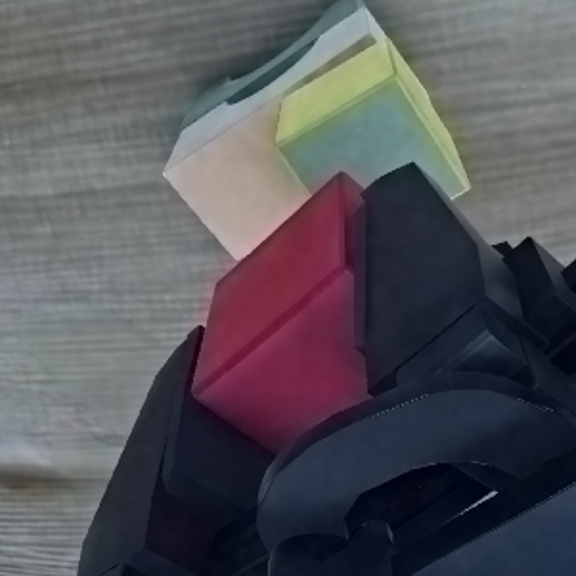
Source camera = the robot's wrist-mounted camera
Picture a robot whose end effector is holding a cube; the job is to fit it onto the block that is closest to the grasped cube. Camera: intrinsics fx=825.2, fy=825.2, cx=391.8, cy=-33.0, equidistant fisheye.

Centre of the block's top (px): (373, 170)
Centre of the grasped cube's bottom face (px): (339, 280)
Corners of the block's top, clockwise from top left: (269, 147), (398, 72), (473, 189), (350, 259)
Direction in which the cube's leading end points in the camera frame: [-0.07, -0.17, 0.98]
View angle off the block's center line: 24°
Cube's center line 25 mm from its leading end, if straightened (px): (342, 371)
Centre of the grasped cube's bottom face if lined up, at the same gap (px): (384, 250)
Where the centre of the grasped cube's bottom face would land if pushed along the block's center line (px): (336, 195)
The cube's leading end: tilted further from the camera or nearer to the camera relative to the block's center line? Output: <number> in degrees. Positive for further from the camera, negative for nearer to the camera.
0
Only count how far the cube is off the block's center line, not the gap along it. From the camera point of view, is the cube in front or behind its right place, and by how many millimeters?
Behind, 5.1 mm
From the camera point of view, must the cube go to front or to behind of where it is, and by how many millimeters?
To front, 5.1 mm
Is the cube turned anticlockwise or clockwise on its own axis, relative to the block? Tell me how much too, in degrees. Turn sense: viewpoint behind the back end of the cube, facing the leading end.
Anticlockwise, 14°
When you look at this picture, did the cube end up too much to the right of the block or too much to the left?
left
